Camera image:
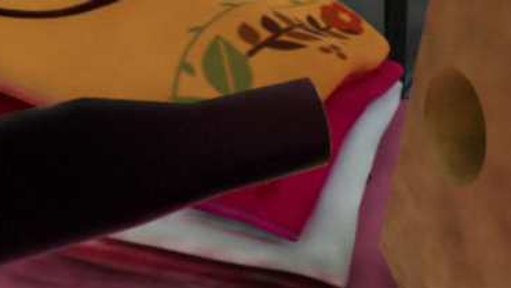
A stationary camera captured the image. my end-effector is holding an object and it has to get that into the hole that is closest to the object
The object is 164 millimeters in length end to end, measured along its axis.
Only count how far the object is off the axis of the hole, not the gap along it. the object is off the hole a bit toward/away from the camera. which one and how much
away, 7.2 mm
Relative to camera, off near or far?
Far
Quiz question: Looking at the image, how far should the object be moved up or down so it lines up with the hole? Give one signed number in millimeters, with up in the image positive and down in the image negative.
-7.2 mm
